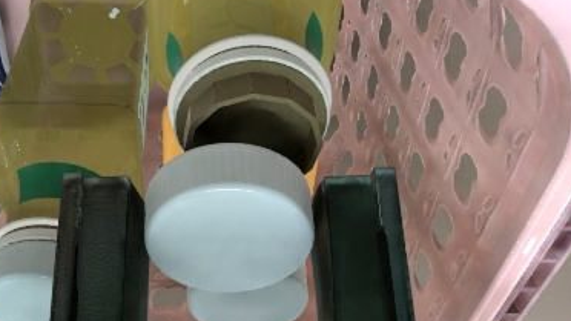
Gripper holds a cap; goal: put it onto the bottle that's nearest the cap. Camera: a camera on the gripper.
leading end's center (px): (227, 203)
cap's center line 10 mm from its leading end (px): (228, 236)
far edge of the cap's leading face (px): (232, 254)
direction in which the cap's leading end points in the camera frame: [0.01, -0.73, 0.68]
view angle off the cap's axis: 47 degrees
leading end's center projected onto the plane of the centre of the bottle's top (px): (226, 170)
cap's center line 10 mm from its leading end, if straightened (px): (229, 236)
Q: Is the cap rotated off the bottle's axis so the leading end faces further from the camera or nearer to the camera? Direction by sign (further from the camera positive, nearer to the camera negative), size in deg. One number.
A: 1
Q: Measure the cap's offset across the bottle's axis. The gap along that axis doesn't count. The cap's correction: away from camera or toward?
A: Toward the camera.
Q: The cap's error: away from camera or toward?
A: Away from the camera.
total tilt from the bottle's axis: 1 degree
